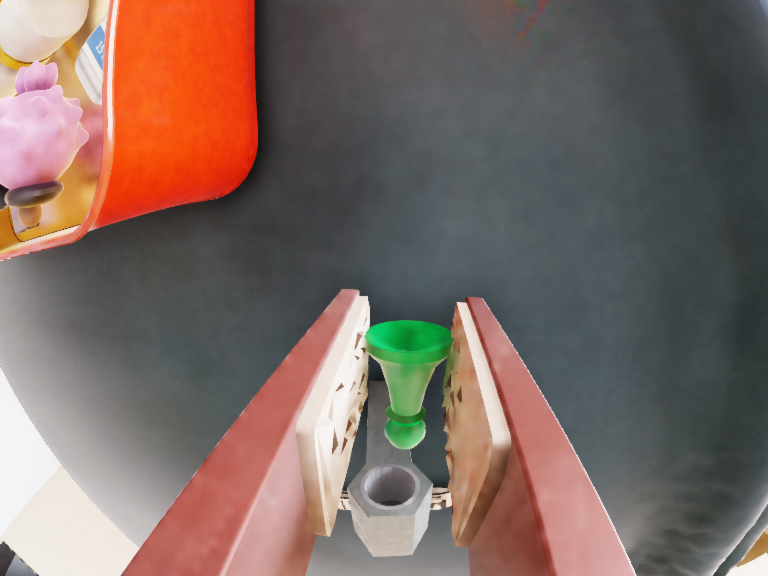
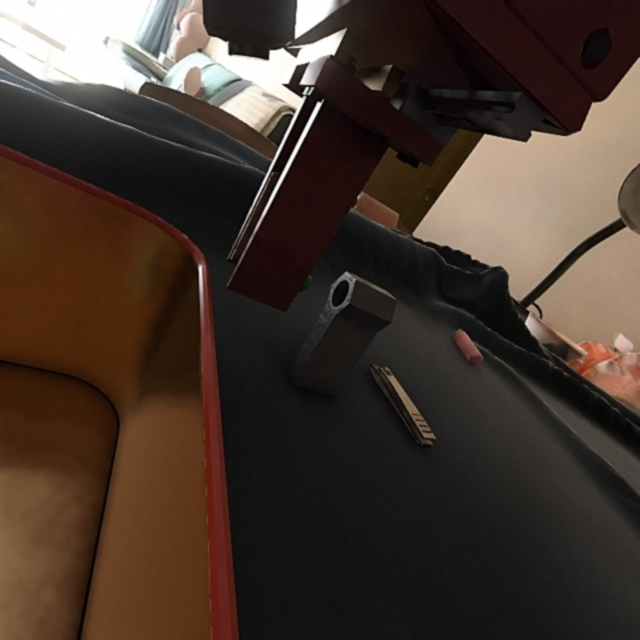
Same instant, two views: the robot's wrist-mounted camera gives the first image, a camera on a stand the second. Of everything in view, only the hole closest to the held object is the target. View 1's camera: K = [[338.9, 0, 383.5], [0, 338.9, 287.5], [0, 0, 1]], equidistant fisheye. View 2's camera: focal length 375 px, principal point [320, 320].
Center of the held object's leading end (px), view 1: [404, 443]
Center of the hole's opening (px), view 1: [390, 485]
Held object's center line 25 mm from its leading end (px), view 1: [408, 341]
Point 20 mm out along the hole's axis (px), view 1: [388, 428]
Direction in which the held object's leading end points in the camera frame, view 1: [-0.01, 0.97, 0.23]
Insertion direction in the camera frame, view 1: [0.02, 0.94, 0.35]
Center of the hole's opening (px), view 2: [340, 293]
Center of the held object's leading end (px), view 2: [310, 284]
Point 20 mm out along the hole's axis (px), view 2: [299, 274]
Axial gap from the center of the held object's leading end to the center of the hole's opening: 12.3 mm
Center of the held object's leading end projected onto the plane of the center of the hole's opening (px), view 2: [334, 295]
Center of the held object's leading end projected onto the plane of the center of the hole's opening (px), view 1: [403, 476]
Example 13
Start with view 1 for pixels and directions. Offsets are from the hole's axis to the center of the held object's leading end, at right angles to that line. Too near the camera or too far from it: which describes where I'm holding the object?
Too far from it.
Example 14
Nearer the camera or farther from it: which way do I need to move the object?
Nearer the camera.
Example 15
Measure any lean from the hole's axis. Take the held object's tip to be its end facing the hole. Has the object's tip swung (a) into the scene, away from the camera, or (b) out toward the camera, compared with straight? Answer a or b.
b
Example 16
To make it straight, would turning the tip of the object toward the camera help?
No
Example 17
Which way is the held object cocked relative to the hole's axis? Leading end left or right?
Left
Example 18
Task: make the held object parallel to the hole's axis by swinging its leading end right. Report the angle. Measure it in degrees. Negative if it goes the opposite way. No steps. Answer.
1.7
